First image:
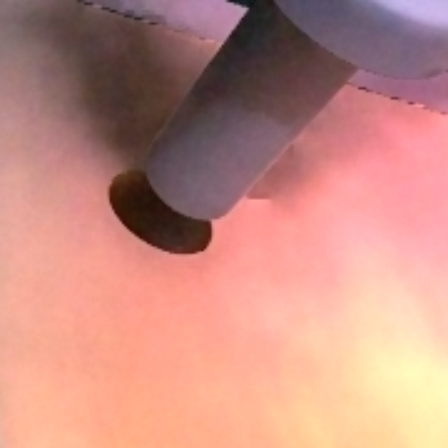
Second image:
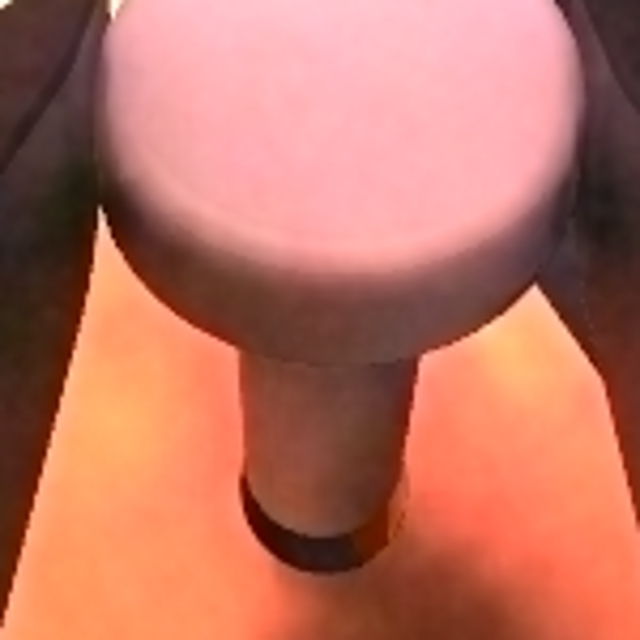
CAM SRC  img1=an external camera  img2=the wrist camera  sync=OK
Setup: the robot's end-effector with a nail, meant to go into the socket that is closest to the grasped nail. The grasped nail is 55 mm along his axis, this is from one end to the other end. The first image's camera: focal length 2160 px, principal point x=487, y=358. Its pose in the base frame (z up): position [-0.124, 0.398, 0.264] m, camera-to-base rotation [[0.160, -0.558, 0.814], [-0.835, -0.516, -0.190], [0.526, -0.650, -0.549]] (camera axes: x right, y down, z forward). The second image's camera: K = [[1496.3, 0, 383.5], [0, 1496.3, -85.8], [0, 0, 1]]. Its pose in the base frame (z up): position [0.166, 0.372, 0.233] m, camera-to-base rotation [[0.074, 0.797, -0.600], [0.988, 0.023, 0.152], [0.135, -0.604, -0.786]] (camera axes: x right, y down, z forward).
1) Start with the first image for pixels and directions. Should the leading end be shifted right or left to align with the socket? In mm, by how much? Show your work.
Leading end at x=189, y=178, socket at x=161, y=212
Gap along the axis ≈ 7.2 mm
Pushed straight in, it lands at x=166, y=214
Its miss has a component of 5.9 px right
Scale that way ≈ 7.31 px/mm
Offset = 5.9 / 7.31 = 0.8 mm
Answer: left, 0.8 mm

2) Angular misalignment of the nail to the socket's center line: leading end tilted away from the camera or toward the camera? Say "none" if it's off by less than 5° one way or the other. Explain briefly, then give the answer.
If it were straight, the nail would be seen about 56° from end-on
It's seen about 47° from end-on
Its upper end leans 56 - 47 = 9° toward the camera, so its leading end points away from the camera
Answer: away

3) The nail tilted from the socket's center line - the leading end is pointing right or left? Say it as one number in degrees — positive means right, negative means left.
-4
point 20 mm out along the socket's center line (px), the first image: x=227, y=109
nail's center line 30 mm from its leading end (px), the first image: x=297, y=45
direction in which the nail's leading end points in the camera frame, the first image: [-0.55, 0.51, 0.66]
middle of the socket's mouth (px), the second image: x=324, y=484
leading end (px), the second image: x=323, y=461
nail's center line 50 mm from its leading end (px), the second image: x=340, y=109
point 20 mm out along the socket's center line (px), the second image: x=349, y=411
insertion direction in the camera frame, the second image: [-0.14, 0.60, 0.79]
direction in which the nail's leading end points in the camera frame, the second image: [-0.05, 0.73, 0.69]
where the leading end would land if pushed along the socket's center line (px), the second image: x=315, y=485

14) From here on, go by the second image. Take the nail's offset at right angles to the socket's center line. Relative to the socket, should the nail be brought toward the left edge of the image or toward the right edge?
It should be brought toward the right edge.
